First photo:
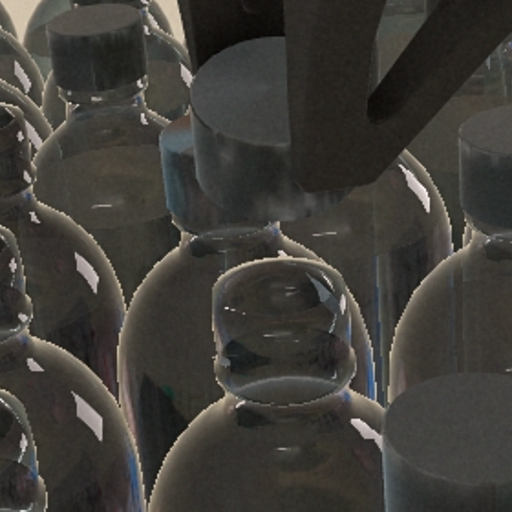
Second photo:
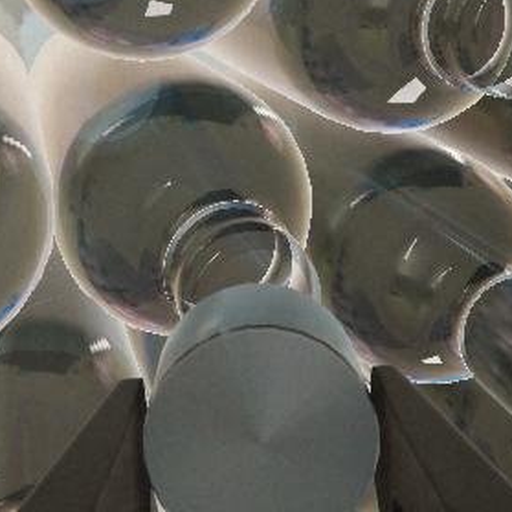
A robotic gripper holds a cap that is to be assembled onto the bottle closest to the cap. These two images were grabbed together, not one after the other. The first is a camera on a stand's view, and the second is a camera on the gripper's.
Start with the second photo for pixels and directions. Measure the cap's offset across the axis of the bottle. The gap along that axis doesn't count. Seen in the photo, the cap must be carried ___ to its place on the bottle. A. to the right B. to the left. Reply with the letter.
A
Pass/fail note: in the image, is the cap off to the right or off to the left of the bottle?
Off to the left
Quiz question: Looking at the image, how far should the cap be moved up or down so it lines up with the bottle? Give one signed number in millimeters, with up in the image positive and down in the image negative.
-2.7 mm
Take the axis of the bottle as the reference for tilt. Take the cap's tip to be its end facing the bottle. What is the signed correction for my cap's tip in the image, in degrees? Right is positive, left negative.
-16°
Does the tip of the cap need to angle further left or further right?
Further left
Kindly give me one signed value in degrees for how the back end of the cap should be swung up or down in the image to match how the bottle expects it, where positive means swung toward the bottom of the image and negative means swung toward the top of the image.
+7°
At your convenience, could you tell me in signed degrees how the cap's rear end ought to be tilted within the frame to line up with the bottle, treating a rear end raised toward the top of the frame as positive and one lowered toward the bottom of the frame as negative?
-7°
